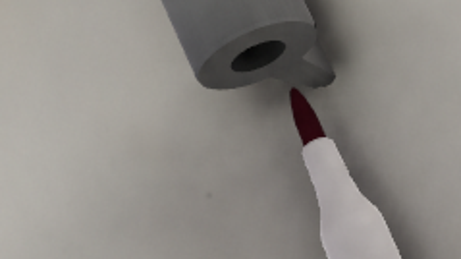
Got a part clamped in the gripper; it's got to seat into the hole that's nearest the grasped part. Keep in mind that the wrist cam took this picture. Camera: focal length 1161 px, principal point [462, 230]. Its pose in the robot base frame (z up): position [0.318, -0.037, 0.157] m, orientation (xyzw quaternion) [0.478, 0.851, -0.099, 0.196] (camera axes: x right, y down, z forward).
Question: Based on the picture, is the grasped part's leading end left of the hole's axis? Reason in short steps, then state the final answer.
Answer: Leading end at [292, 87], hole at [258, 56]
Gap along the axis ≈ 5.9 mm
Pushed straight in, it lands at [275, 50]
Its miss has a component of 17.5 px right
Scale that way ≈ 7.24 px/mm
Offset = 17.5 / 7.24 = 2.4 mm
Final answer: No
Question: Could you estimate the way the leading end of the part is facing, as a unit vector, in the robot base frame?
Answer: [-0.50, -0.86, -0.07]
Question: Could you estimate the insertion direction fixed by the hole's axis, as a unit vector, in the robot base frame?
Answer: [-0.51, -0.86, 0.00]
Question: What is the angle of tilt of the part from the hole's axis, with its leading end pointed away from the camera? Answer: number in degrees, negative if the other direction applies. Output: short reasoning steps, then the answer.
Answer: Leading end at [292, 87]
20 mm back along its center line: [346, 215]
If it were straight, that would be at [352, 215]
The difference has a component of 2.3 px closer to the camera
At about 1.77 px/mm, that's 2.3 / 1.77 = 1.3 mm
Its rear end leans asin(1.3 / 20) = 4° that way, so its leading end points farther from the camera
Final answer: +4
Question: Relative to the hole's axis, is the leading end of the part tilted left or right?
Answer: Right
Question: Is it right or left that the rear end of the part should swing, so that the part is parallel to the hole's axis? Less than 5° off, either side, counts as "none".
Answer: none
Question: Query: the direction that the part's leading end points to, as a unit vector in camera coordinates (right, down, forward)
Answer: [-0.40, -0.88, 0.25]
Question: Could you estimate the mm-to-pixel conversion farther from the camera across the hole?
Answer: 2.8
